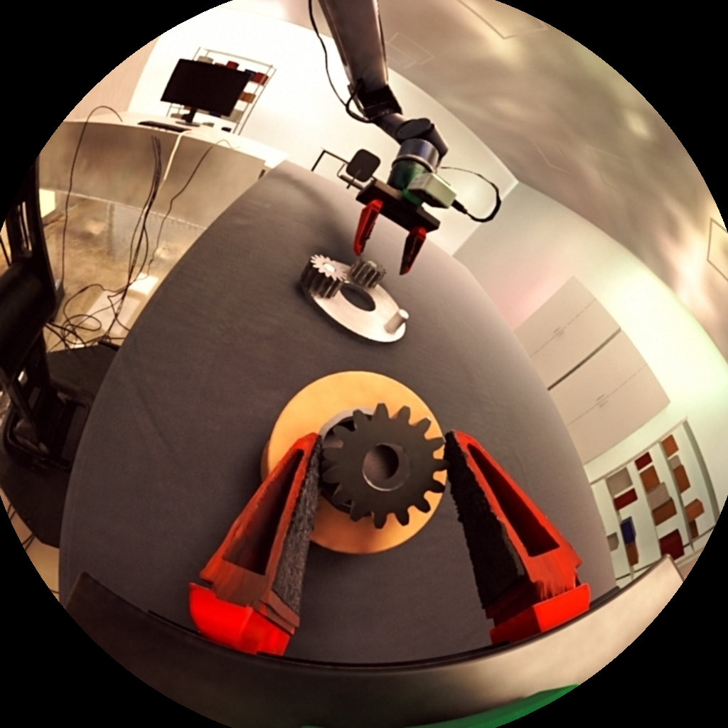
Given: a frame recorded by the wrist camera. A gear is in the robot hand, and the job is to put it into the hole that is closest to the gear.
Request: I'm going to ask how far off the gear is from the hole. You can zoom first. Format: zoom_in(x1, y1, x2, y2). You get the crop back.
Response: zoom_in(290, 390, 480, 580)
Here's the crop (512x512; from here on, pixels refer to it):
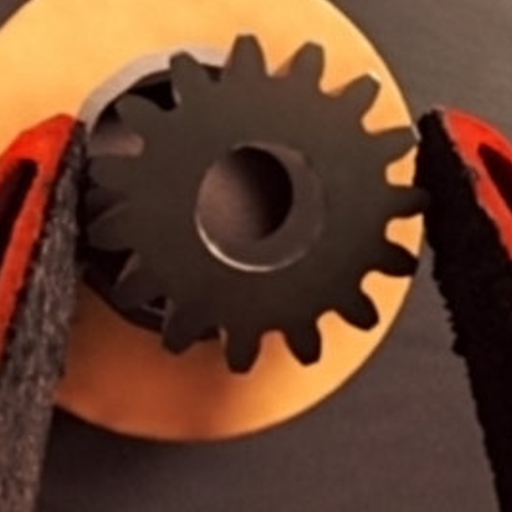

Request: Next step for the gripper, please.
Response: Tilt the gear's tail end 4° up in the image and 17° away from the camera, pivoting on its leading end. Shift the gear 1 mm up in the image and 3 mm toward the camera. Then guide it straight in.

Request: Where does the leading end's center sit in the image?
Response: (243, 194)

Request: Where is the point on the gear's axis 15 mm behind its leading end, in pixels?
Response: (253, 200)

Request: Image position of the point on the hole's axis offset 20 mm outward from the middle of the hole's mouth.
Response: (255, 183)

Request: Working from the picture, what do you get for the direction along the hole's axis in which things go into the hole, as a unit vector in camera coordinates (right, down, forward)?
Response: [-0.31, 0.39, 0.87]

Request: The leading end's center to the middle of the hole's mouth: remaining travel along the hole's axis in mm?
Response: 8 mm

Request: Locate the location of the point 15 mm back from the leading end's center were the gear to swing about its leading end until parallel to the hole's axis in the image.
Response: (285, 188)

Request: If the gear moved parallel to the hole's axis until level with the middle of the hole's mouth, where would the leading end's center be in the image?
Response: (225, 197)
